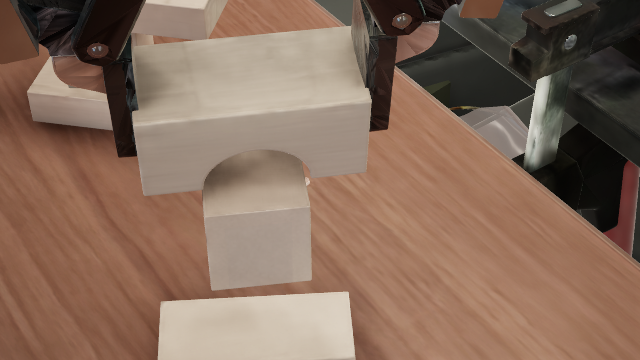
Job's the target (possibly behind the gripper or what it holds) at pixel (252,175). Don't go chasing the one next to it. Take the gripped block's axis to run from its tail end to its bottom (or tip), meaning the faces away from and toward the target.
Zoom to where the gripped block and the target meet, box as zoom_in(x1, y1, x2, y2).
zoom_in(130, 0, 470, 340)
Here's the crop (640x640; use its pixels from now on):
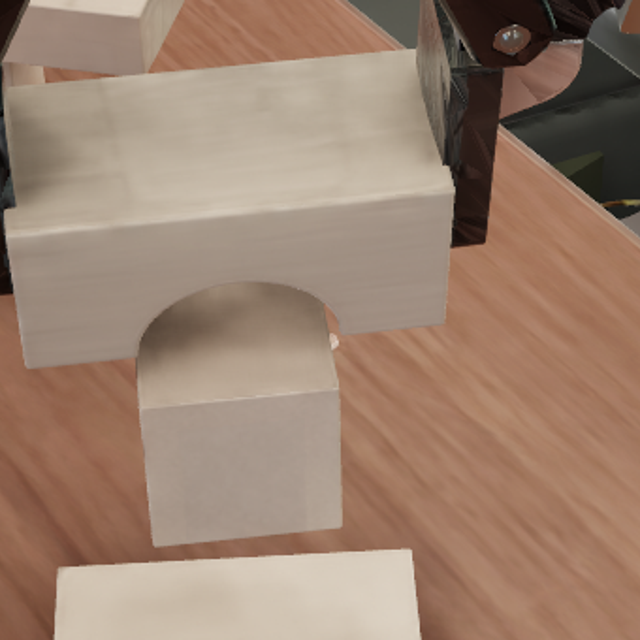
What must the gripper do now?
Swing the gripped block's tail end 8.9 degrees to the far side, pivoting on its bottom. Shift the gripped block 4.8 mm to the near side. Then slide it straight on.
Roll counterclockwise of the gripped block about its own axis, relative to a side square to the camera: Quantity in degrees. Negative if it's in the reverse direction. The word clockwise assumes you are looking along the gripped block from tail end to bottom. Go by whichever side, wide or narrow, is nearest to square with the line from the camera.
5.2
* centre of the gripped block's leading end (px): (226, 274)
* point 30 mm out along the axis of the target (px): (220, 167)
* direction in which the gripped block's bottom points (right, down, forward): [-0.02, 0.65, 0.76]
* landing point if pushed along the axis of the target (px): (228, 309)
